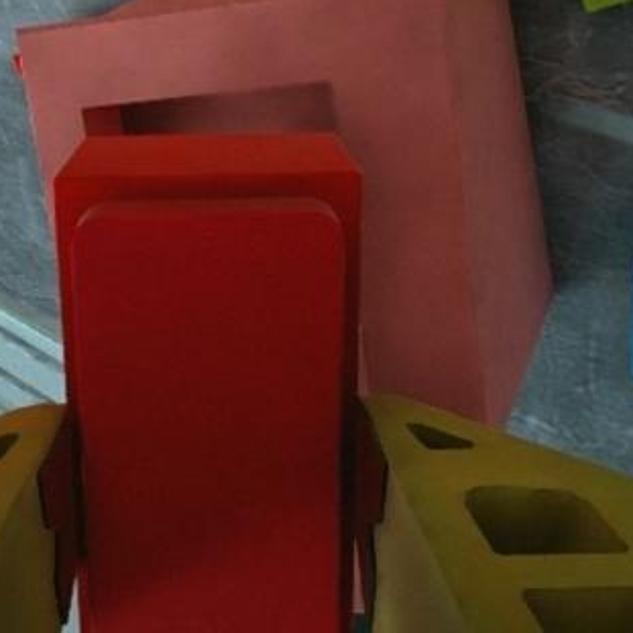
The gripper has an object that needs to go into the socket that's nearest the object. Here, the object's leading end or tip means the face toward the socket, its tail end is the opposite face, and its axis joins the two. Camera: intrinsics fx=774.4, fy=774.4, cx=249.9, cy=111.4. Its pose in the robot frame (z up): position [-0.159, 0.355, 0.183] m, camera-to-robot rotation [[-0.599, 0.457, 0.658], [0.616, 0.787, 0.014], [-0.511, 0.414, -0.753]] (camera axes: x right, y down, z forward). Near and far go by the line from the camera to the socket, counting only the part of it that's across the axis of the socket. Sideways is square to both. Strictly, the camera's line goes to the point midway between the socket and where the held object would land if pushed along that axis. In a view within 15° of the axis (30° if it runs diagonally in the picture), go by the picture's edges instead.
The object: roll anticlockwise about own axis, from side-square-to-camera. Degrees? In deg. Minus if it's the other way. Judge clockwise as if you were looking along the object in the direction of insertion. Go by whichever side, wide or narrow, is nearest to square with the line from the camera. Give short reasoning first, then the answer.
Across its leading end, its midline runs from (95, 370) to (332, 364)
Square to the camera, that would run from (95, 368) to (331, 366)
So it's rolled about 1° anticlockwise
Answer: 1

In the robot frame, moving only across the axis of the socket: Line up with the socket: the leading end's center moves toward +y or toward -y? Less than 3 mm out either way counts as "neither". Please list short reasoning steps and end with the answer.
Move to the right ≈ -0.2 mm, along [-0.40, 0.90, -0.19]
Move further from the camera ≈ -0.4 mm, along [0.81, 0.44, 0.39]
y: -0.2 × 0.9 + -0.4 × 0.44 = -0.4 mm
Answer: neither

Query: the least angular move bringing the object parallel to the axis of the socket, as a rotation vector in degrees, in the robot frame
[8, 10, 4]

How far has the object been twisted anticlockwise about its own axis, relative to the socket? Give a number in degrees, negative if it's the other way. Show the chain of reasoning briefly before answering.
Across its leading end, its midline runs from (95, 370) to (332, 364)
Matched to the socket, that would run from (97, 385) to (331, 349)
So it's rolled about 8° clockwise
Answer: -8

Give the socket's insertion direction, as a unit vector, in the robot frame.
[0.44, 0.00, -0.90]

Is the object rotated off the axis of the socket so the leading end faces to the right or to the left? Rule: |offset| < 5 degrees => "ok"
Left

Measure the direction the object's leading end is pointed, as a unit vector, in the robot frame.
[0.58, -0.16, -0.80]
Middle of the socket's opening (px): (235, 322)
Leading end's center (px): (214, 367)
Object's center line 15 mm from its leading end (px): (214, 434)
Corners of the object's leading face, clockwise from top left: (83, 136), (335, 131), (329, 570), (105, 579)
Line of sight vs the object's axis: 29 degrees
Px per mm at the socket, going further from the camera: 6.1
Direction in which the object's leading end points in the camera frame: [-0.04, -0.19, 0.98]
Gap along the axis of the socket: 12.7 mm
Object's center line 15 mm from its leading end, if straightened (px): (182, 431)
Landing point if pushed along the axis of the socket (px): (235, 325)
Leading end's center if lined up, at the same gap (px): (214, 364)
